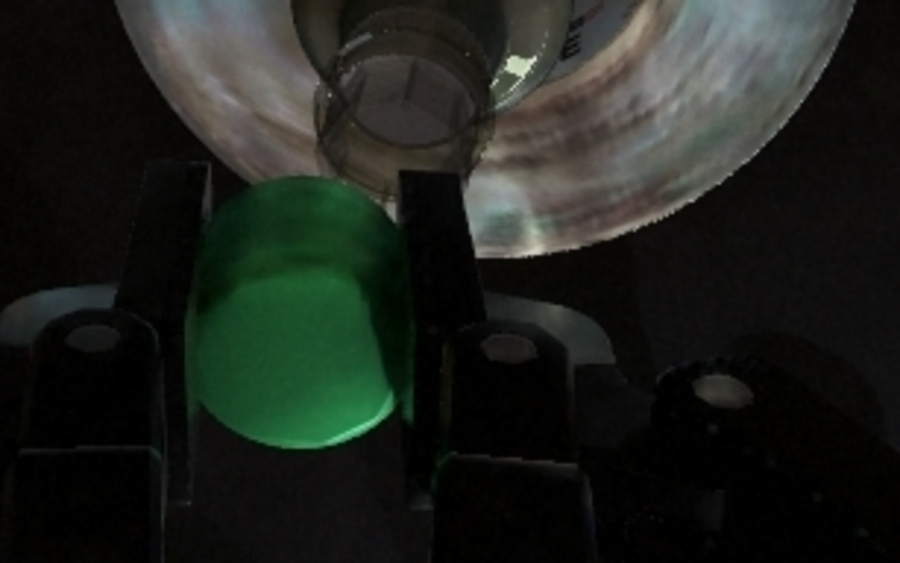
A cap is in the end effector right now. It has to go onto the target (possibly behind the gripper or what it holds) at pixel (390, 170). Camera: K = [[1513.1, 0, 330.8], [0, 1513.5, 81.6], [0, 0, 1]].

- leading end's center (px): (301, 267)
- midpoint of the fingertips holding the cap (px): (303, 239)
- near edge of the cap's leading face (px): (325, 176)
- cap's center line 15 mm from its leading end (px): (300, 340)
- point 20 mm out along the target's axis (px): (373, 244)
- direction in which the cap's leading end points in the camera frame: [-0.01, -0.42, 0.91]

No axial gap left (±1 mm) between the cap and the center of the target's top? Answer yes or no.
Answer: no
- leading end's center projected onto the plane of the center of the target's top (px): (326, 186)
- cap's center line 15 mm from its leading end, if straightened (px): (280, 335)

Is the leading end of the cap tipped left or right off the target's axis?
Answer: left

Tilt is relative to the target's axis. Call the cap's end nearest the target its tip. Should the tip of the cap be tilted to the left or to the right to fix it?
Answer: The tip should be tilted to the right.

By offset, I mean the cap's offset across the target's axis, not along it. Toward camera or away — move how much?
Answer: 4.7 mm toward the camera.
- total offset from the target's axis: 8.9 mm
